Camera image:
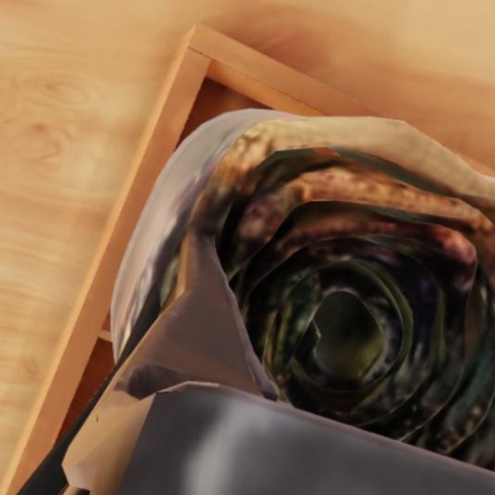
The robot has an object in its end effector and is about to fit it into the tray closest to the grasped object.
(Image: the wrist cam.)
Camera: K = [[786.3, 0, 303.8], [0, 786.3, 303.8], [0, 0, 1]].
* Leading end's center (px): (283, 283)
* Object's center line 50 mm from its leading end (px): (342, 345)
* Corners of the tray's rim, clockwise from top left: (211, 57), (458, 178), (350, 418), (99, 329)
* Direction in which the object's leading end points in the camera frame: [-0.26, -0.27, 0.93]
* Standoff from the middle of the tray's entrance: 30.0 mm
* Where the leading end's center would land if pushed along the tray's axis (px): (259, 263)

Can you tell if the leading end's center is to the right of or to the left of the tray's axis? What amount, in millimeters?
Left, 7.9 mm

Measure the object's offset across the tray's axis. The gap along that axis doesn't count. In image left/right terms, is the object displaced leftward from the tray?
Yes

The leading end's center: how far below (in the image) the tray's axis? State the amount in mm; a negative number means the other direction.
3.5

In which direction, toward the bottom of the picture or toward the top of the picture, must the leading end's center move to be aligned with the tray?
Up

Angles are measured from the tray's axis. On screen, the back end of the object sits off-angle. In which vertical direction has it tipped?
Down

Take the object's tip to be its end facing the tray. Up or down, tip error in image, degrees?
Up 4°
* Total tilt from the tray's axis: 4°
